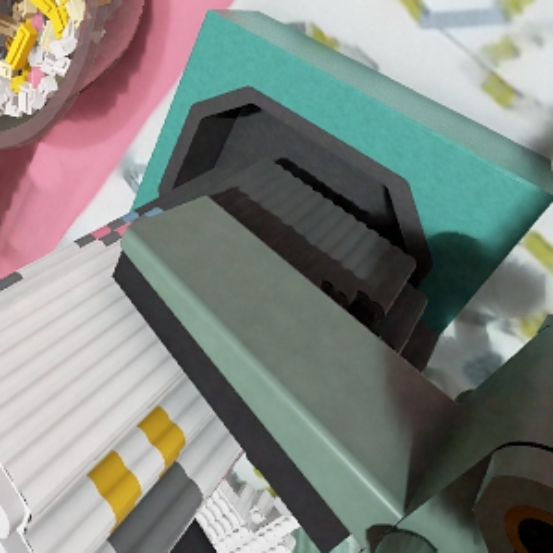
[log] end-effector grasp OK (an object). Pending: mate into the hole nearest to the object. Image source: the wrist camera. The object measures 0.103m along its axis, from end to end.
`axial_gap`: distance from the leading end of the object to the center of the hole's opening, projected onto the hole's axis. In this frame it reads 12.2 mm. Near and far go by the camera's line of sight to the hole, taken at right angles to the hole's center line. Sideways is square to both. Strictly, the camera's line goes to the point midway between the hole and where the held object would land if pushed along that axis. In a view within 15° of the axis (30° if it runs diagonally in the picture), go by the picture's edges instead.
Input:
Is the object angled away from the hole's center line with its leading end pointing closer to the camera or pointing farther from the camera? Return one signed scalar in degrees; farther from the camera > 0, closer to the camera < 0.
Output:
-3.3
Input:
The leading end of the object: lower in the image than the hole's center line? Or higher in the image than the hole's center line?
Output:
lower
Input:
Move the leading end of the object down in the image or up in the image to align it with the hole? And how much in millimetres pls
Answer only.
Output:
17 mm up
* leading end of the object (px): (289,280)
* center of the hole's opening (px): (271,220)
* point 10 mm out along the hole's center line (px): (258,230)
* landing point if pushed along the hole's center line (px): (304,264)
